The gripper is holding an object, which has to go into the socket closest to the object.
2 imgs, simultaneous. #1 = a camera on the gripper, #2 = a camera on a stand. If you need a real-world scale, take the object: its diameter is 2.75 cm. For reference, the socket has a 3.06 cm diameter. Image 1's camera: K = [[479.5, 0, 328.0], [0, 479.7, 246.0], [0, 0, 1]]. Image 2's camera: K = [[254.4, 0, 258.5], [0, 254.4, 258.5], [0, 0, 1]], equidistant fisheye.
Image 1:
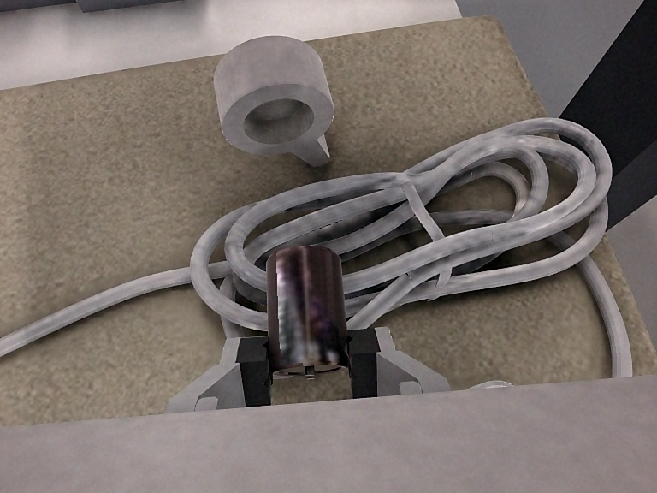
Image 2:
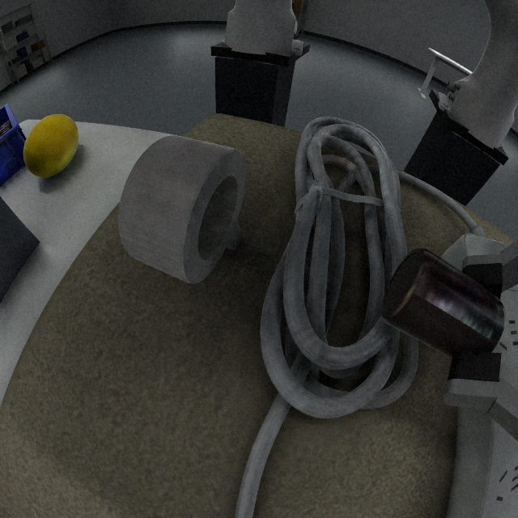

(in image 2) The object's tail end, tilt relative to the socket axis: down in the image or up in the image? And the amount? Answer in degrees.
Down, 7°
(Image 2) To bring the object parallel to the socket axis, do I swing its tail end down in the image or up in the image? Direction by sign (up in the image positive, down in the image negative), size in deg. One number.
7
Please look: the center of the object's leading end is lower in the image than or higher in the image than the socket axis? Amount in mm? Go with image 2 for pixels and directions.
Higher, 1.2 mm
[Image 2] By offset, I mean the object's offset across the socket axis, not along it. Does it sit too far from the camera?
No.
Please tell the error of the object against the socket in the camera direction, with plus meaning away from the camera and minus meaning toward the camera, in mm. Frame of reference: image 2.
-5.5 mm
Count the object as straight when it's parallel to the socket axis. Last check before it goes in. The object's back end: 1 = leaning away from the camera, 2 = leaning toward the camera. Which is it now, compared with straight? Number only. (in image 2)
2
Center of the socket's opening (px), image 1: (279, 122)
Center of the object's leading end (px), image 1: (303, 258)
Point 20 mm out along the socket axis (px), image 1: (287, 162)
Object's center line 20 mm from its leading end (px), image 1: (306, 310)
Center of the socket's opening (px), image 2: (219, 218)
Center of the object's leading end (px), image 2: (400, 282)
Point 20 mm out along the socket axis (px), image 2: (274, 238)
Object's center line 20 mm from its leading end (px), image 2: (444, 308)
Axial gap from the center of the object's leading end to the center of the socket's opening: 64.4 mm
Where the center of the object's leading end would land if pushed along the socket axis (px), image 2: (215, 213)
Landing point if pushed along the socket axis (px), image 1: (272, 116)
